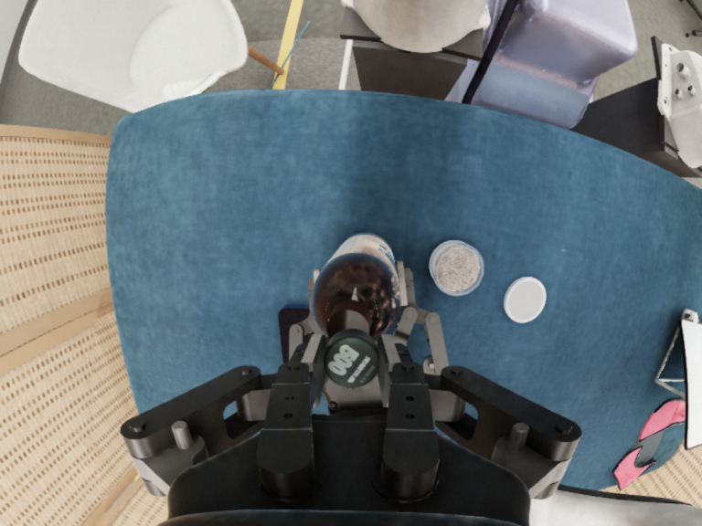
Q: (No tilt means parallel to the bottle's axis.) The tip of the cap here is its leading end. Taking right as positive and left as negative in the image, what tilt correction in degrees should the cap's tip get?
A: 3°

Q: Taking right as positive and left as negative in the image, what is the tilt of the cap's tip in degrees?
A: -3°

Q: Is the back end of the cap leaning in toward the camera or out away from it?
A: toward

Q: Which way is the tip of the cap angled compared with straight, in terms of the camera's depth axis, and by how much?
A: Away from the camera, 10°

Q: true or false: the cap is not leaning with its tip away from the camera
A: false

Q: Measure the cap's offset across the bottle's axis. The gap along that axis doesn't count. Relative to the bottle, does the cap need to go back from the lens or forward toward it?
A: Forward toward the lens, 8.8 mm.

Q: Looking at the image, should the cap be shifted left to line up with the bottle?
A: Yes
